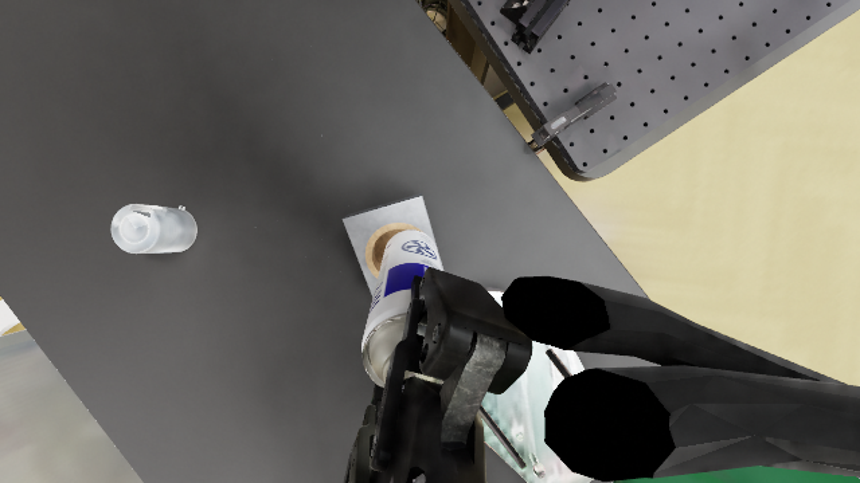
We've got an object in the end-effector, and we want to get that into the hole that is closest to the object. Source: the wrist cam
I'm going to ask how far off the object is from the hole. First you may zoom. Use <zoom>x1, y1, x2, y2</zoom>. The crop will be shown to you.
<zoom>340, 190, 490, 340</zoom>
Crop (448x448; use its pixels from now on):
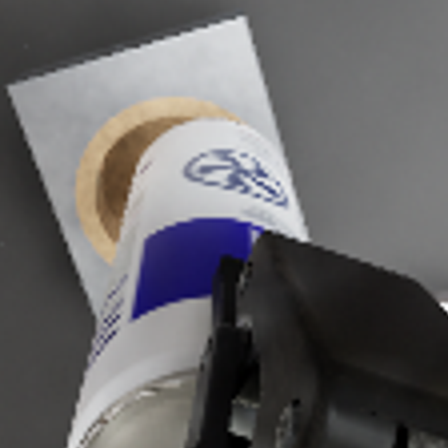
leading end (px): (211, 190)
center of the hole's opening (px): (177, 196)
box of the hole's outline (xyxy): [95, 116, 259, 271]
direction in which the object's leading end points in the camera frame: [-0.07, -0.32, 0.95]

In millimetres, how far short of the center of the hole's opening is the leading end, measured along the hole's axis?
Can't tell exactly at this size: about 0 to 15 mm. A closer look would settle it.
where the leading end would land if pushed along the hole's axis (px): (211, 187)
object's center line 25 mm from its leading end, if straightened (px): (211, 213)

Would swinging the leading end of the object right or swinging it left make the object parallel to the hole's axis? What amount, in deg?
1° right

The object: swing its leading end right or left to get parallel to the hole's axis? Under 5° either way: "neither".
neither

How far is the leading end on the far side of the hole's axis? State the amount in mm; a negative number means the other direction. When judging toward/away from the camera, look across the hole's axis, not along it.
-4.8

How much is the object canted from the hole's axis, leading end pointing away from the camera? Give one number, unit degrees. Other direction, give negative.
-1
